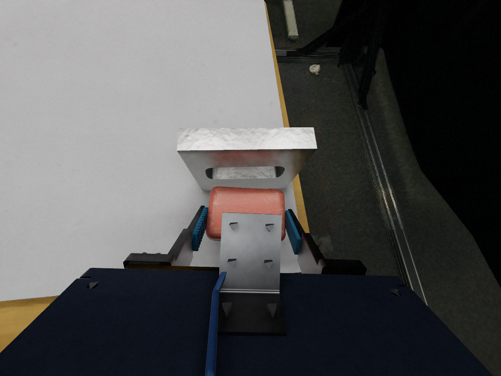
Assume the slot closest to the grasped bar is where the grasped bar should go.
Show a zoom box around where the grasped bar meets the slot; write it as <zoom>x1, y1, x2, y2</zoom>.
<zoom>180, 130, 320, 270</zoom>
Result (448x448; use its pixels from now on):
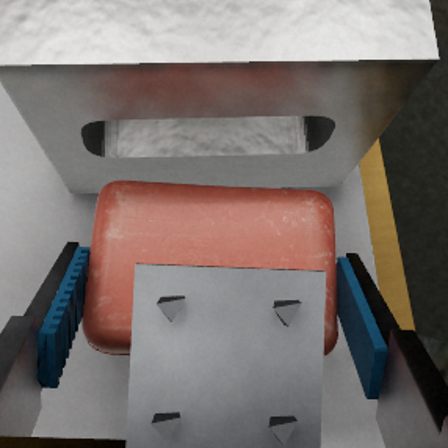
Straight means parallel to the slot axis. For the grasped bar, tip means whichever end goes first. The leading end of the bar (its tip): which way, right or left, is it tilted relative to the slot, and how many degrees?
Right, 5°
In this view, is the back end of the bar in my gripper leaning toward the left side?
Yes
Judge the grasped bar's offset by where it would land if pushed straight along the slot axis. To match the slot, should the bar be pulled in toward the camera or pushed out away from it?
Pulled in
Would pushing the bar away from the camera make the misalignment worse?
Yes
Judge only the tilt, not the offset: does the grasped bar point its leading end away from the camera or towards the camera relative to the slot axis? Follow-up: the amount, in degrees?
away, 5 degrees
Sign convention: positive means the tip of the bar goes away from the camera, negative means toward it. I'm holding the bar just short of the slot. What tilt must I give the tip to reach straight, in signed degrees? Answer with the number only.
-5
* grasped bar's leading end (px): (215, 192)
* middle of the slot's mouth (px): (208, 138)
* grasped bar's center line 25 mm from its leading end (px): (212, 263)
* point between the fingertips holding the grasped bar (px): (212, 272)
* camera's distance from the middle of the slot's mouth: 20.6 cm
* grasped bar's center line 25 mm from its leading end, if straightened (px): (218, 264)
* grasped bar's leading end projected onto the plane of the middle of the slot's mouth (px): (213, 151)
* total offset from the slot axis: 12.4 mm
